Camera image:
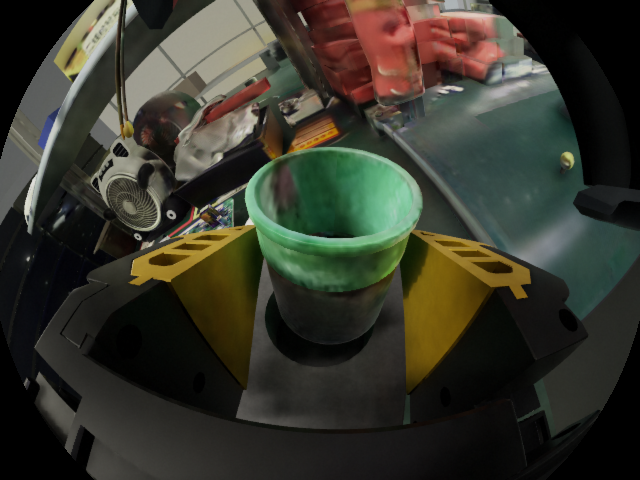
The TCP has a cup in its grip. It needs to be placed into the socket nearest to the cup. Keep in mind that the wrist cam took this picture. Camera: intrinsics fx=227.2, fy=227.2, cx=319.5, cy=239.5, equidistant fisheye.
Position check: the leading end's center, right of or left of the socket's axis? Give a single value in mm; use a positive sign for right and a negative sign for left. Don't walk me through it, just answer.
+4.9
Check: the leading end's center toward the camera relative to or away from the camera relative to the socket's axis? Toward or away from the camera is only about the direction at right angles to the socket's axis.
away
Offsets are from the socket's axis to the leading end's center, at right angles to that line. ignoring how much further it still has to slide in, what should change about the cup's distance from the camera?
make it closer
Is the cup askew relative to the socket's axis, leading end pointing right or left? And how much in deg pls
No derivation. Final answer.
0°
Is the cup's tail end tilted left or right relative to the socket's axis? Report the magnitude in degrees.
0°
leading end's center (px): [329, 295]
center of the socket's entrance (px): [320, 312]
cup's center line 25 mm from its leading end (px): [331, 268]
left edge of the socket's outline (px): [265, 309]
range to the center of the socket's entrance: 12.2 cm
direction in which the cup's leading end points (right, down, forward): [0.01, 0.69, 0.72]
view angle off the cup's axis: 30°
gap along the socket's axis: 1.2 mm
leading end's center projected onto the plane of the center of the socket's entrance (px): [329, 296]
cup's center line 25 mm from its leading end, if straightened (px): [331, 268]
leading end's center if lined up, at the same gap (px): [320, 311]
